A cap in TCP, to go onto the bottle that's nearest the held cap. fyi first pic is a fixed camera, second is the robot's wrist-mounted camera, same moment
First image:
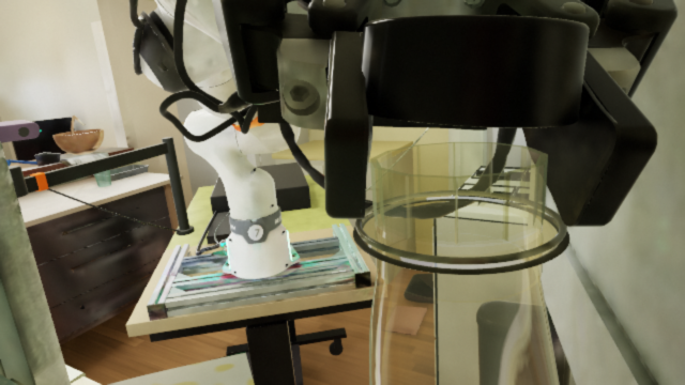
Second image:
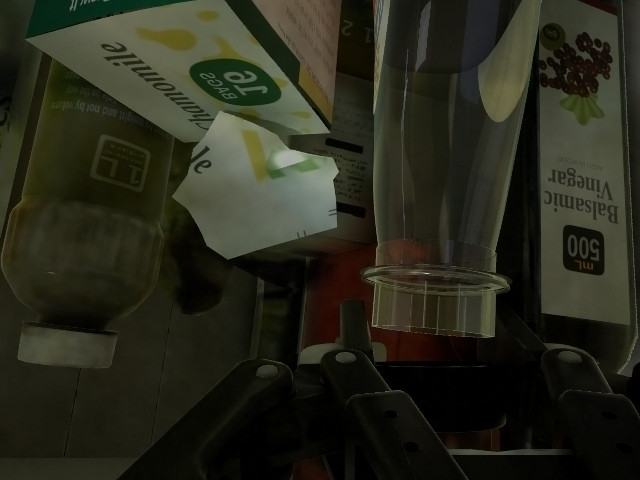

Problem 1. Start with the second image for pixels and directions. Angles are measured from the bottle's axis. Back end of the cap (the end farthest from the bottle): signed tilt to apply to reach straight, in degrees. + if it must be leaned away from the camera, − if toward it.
-2.2°
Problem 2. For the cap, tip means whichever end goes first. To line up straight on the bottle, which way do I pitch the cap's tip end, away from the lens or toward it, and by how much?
Away from the lens, 2.2°
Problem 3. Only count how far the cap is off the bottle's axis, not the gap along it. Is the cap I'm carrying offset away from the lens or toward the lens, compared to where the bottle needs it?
It's offset away from the lens.
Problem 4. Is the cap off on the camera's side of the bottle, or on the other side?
the other side
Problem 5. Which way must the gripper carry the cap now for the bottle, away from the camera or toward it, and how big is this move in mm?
Toward the camera, 2 mm.
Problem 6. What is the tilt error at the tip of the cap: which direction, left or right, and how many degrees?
Left, 5.5°
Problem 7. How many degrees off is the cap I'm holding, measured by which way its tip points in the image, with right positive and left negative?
-5.5°
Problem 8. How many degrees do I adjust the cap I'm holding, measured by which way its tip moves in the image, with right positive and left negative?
5.5°
